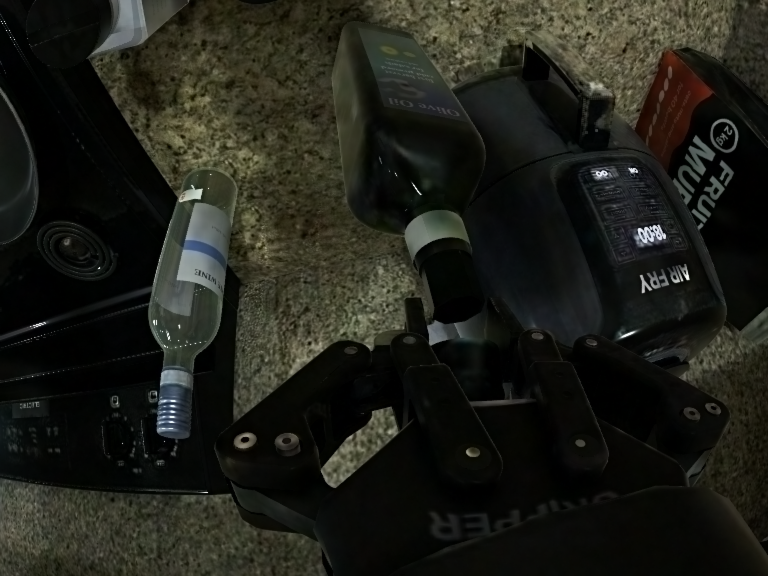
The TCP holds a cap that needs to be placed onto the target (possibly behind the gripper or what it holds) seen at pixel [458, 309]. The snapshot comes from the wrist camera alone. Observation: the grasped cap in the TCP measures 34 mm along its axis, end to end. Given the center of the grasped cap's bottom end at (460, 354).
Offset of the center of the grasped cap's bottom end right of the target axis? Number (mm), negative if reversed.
-4.5
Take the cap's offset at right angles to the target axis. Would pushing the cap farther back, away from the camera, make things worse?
No
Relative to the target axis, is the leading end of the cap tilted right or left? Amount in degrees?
Right, 9°
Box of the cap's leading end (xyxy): [421, 337, 498, 368]
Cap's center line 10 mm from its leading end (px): (462, 378)
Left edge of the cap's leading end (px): (422, 359)
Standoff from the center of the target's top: 27.0 mm
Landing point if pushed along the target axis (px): (445, 298)
